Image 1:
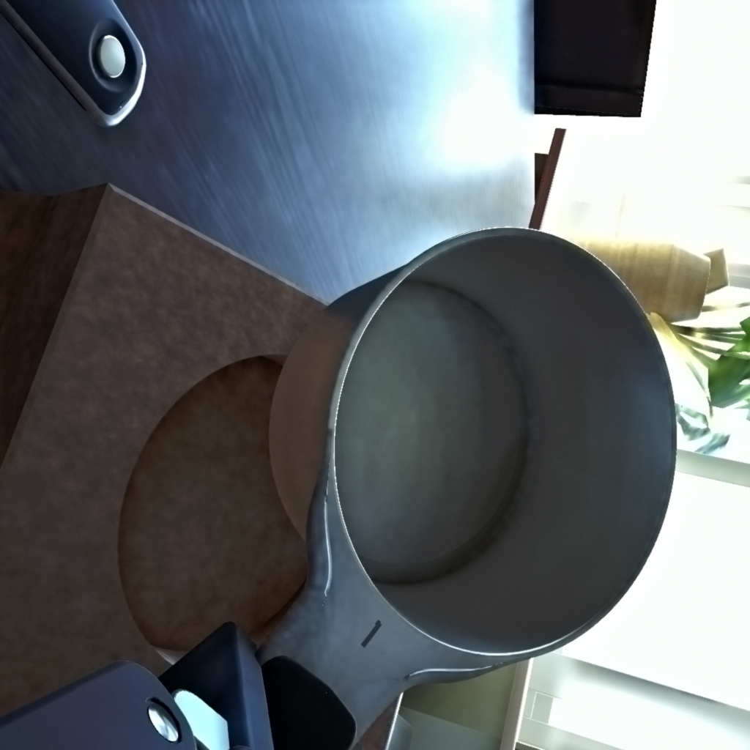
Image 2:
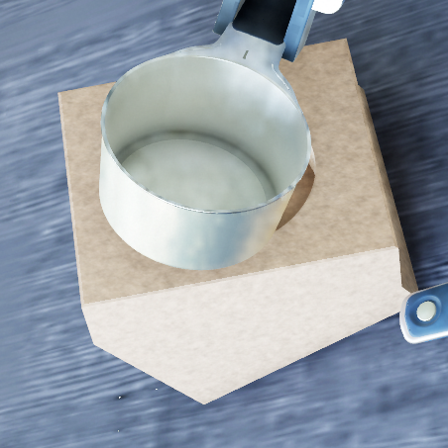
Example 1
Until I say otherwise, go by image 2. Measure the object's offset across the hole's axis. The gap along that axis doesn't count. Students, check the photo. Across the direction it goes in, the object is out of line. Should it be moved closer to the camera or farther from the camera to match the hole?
Farther
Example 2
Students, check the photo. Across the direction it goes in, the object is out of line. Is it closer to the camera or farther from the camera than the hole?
Closer
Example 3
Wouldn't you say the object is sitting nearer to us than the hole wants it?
Yes
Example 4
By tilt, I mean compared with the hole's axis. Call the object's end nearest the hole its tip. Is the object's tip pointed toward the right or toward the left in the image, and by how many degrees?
Toward the left, 17°
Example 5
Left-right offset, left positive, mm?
17 mm
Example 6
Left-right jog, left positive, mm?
-17 mm
